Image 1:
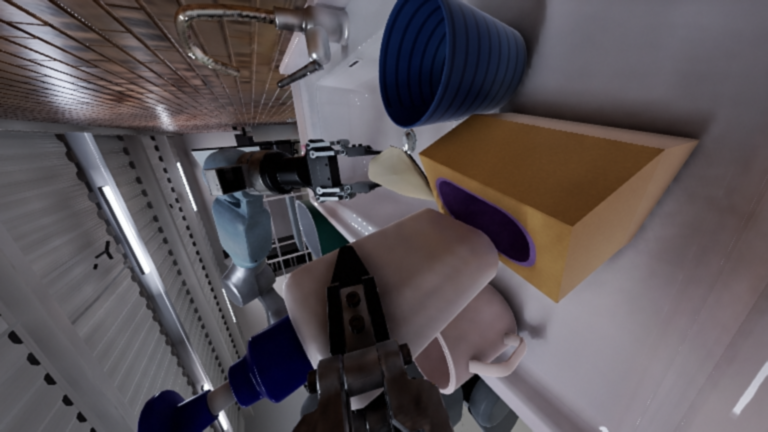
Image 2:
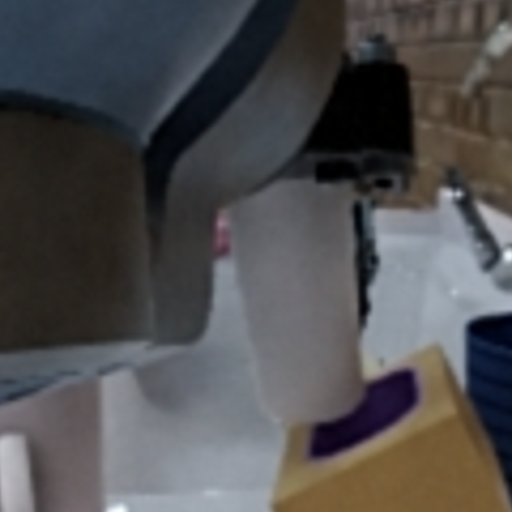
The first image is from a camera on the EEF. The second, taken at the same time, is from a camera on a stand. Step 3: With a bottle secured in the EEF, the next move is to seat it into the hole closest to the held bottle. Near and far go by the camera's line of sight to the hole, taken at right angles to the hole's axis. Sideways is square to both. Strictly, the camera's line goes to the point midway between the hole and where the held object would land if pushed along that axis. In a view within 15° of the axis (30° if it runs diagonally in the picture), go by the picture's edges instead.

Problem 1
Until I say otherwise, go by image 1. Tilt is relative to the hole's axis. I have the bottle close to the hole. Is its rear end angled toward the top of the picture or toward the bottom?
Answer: Top
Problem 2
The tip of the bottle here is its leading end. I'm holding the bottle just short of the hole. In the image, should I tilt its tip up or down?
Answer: Up
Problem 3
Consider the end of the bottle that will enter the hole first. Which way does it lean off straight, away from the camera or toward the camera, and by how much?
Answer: Away from the camera, 24°
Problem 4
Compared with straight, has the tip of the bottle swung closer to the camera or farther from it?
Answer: farther
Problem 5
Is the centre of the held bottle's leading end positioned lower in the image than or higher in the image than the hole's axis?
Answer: lower
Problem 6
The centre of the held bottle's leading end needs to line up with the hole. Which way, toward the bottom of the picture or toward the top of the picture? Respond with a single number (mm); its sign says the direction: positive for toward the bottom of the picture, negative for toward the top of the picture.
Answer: -2.0
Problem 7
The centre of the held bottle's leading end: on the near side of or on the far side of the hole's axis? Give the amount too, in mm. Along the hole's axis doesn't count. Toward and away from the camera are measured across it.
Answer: far side, 16.0 mm
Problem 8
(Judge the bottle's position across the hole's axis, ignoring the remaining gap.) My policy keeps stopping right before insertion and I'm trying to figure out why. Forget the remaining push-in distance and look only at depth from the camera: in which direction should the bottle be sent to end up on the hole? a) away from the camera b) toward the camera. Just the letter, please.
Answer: b
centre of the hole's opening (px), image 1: (477, 218)
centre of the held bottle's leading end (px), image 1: (455, 239)
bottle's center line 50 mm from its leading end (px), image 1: (402, 275)
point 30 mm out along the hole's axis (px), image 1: (441, 246)
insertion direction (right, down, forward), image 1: [0.80, -0.59, 0.10]
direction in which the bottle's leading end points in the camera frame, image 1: [0.79, -0.39, 0.47]
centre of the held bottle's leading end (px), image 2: (313, 387)
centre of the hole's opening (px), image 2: (364, 410)
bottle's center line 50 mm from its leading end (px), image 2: (297, 266)
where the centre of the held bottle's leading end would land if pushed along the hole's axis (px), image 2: (332, 421)
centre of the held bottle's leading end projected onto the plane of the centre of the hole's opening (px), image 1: (472, 226)
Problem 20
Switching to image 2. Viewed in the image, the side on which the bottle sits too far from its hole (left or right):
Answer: Left
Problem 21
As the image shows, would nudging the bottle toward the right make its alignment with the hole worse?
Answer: No
